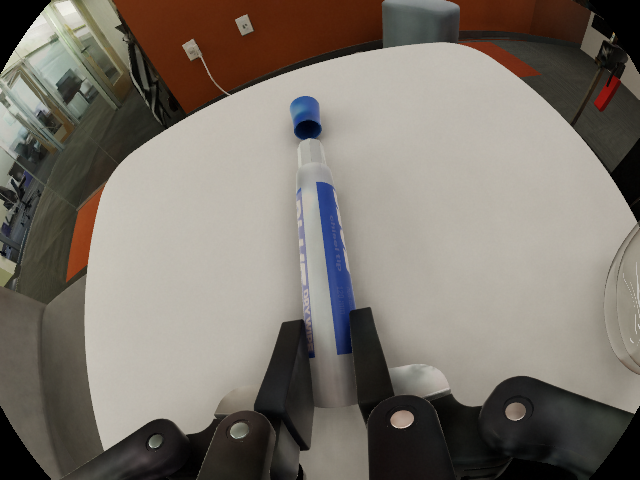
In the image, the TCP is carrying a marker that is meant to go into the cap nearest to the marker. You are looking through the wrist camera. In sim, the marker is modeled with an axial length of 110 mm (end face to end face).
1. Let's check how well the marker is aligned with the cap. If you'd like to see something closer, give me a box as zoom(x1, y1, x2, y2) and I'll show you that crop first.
zoom(250, 80, 390, 220)
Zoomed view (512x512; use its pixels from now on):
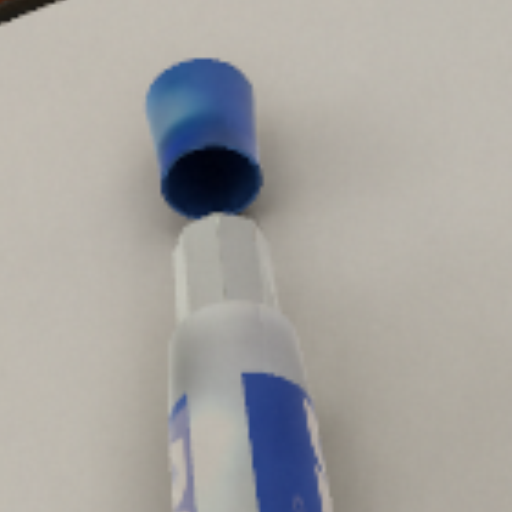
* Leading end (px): (220, 248)
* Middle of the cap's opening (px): (211, 183)
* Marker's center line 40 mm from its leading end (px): (249, 486)
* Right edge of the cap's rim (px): (257, 176)
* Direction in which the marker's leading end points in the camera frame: [-0.10, -0.88, 0.47]
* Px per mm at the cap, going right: 6.5
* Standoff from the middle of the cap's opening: 19.8 mm
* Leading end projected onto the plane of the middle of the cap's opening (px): (208, 163)
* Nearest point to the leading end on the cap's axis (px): (224, 269)
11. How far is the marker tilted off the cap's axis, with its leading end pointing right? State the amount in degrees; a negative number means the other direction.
+1
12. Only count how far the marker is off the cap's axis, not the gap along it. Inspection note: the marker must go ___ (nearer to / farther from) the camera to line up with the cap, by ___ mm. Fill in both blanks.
Farther from, 4.0 mm
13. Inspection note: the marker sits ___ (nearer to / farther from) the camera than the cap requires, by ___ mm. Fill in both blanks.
Nearer to, 4.0 mm
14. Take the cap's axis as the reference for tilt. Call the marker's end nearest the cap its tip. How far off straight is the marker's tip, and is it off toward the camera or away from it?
2°, away from the camera
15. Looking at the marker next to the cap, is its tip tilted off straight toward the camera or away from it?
Its tip is tilted off away from the camera.
